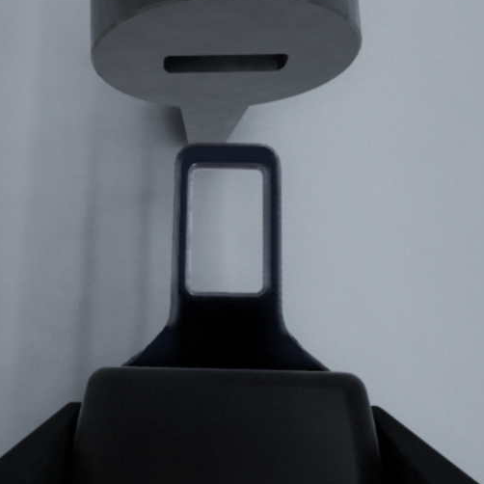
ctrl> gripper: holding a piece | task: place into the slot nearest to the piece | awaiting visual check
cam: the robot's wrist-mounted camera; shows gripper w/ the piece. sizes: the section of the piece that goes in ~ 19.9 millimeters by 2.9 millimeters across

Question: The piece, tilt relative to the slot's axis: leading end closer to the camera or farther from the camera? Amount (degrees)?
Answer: farther, 3°
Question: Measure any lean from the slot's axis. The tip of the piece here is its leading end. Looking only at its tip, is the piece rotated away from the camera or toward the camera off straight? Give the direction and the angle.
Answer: Away from the camera, 3°
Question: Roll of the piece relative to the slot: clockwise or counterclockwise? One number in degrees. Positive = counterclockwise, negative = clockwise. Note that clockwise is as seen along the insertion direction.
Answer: +5
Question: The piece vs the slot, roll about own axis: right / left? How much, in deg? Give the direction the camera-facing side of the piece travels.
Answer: left, 5°
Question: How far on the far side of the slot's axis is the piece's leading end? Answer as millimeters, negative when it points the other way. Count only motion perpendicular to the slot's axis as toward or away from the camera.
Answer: -7.9
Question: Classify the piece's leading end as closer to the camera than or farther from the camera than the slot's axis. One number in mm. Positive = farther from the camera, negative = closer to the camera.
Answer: -7.9
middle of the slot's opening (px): (225, 63)
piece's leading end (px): (227, 144)
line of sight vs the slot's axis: 66°
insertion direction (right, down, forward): [-0.04, -0.99, 0.16]
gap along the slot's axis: 19.5 mm
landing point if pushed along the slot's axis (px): (223, 47)
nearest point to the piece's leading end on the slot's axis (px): (229, 155)
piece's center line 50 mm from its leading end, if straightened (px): (241, 419)
